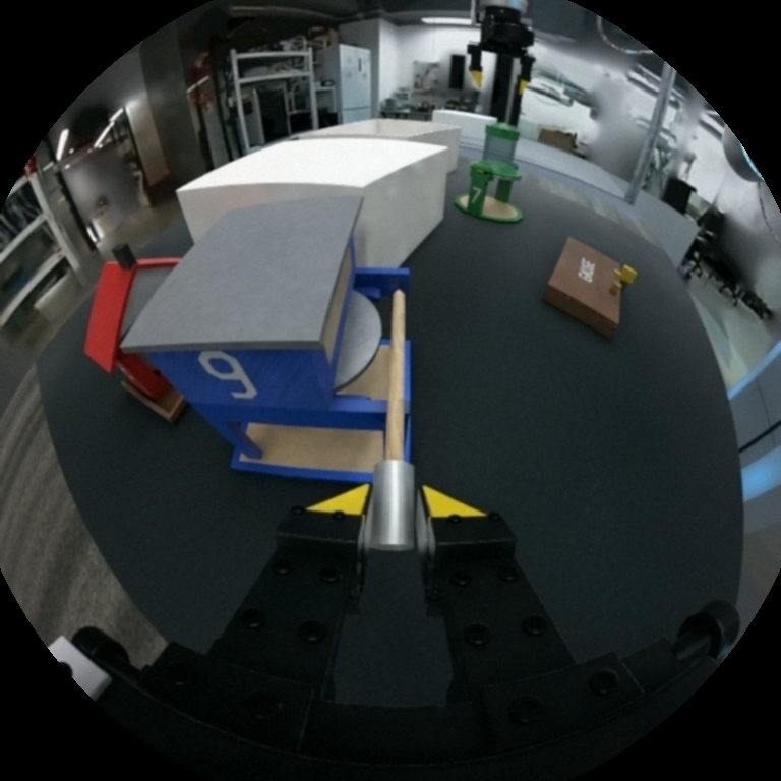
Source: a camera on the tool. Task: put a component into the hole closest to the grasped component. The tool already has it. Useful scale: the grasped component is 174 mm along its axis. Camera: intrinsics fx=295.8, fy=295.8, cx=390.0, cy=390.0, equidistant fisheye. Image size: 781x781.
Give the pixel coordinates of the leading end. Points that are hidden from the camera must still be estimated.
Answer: (398, 291)

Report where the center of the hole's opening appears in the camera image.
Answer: (395, 285)

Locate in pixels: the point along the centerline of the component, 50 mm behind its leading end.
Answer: (397, 334)

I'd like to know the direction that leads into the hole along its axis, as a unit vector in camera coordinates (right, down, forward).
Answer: [0.04, -0.85, 0.53]

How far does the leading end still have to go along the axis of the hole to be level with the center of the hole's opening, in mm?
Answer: 14 mm

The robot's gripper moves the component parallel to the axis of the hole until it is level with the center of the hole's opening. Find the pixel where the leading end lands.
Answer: (399, 280)

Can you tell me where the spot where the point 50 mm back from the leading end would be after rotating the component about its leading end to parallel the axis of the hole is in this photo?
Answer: (397, 340)

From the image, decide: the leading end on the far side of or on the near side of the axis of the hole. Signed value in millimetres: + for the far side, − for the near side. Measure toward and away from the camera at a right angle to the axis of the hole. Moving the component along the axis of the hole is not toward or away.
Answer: -4

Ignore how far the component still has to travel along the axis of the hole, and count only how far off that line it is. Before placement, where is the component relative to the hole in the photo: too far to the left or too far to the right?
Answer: It's too far to the right.

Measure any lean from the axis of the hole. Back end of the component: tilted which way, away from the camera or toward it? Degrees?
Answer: Toward the camera, 6.7°

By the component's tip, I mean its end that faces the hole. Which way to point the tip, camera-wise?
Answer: Toward the camera.
